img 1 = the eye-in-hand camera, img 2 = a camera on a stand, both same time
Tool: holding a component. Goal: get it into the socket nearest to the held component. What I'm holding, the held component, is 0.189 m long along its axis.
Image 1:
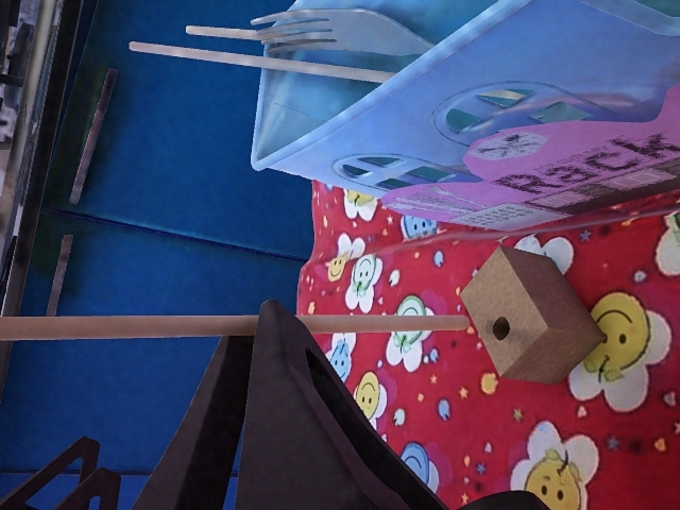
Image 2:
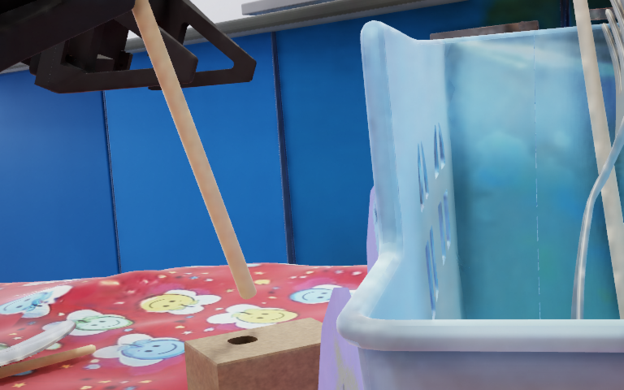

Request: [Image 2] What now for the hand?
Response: Swing the component's back end 14.2° to the right and 17.8° further from the camera, pivoting on its leading end. Shift the component 2.9 mm to the left and 6.2 mm nearer to the camera. Then guide it straight in.
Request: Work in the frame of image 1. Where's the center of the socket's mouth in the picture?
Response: (501, 328)
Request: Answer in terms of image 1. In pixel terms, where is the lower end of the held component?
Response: (464, 322)
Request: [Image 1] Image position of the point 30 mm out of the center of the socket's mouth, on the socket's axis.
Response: (434, 316)
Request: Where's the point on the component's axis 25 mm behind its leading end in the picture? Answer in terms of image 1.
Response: (427, 323)
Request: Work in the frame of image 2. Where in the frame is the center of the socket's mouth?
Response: (242, 340)
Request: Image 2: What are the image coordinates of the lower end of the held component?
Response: (249, 295)
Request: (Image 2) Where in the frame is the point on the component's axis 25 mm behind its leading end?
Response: (221, 221)
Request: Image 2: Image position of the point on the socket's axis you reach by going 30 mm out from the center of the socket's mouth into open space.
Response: (234, 236)
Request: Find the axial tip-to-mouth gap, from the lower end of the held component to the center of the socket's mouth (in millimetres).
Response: 11.4
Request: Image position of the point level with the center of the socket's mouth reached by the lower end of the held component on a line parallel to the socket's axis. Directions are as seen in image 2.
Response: (252, 333)
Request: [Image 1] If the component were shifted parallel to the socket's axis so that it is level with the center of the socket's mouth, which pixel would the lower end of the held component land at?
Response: (488, 326)
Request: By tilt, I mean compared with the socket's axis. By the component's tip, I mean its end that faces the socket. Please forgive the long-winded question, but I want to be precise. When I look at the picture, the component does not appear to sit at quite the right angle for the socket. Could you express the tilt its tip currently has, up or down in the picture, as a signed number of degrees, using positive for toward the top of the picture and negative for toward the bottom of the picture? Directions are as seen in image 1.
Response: +5.2°
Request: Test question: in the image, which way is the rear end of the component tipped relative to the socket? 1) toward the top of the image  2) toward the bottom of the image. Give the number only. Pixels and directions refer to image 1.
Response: 2
